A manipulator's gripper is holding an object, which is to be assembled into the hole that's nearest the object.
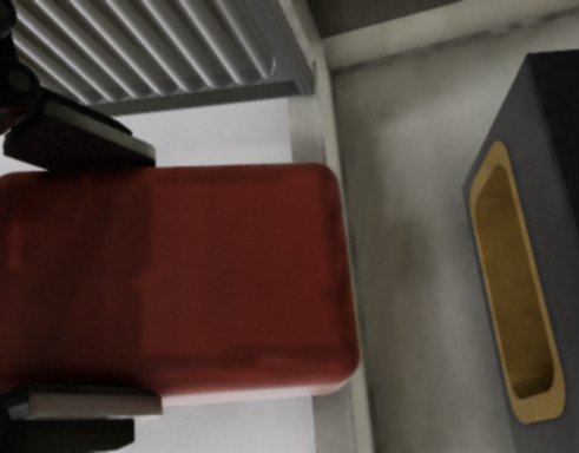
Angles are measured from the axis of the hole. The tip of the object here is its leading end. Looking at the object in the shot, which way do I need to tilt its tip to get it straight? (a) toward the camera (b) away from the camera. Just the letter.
a
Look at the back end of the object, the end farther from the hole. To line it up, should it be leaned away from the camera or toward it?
Away
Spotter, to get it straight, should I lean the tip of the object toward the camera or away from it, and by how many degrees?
Toward the camera, 6°
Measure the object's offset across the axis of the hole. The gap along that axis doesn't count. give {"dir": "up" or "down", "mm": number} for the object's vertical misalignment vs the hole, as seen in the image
{"dir": "up", "mm": 5.3}
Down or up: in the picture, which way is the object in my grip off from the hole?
up
